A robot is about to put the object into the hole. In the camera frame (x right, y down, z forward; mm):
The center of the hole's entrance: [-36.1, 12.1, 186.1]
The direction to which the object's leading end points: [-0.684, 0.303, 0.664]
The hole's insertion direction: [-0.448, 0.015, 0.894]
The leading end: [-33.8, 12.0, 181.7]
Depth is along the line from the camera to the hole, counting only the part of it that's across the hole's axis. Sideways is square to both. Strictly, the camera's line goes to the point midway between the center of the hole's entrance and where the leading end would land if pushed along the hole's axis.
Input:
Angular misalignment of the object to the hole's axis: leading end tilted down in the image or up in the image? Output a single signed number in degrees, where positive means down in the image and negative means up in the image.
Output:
20.0
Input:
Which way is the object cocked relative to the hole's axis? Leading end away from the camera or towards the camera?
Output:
Towards
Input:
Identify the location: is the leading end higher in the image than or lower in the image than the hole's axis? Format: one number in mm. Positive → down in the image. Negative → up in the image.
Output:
0.0
